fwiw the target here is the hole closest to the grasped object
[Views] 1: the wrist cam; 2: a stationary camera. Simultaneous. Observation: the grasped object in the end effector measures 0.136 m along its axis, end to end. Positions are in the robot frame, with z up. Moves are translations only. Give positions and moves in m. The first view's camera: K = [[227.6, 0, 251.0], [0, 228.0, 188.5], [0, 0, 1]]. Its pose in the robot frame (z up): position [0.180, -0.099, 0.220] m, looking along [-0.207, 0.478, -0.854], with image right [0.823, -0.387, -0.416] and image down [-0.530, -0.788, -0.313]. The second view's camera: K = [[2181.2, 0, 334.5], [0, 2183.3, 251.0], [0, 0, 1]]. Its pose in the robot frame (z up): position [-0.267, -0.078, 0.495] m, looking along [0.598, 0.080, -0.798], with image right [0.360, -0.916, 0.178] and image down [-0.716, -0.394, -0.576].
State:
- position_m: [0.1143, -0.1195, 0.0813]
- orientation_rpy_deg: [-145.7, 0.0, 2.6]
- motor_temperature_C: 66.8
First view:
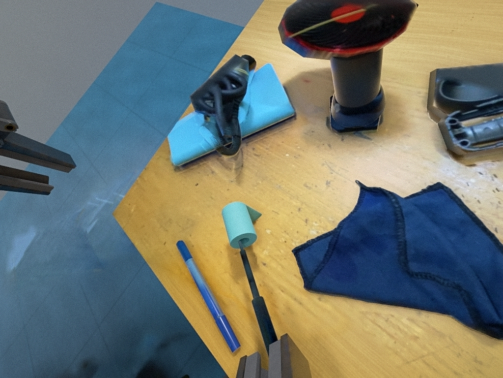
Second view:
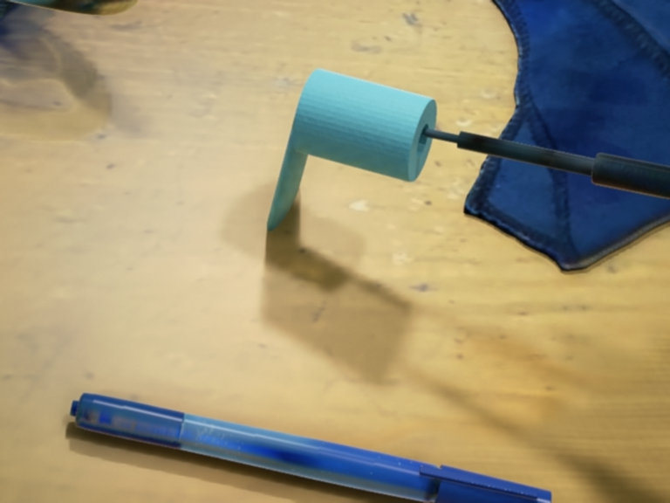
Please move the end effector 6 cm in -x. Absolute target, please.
[0.0543, -0.1195, 0.0813]
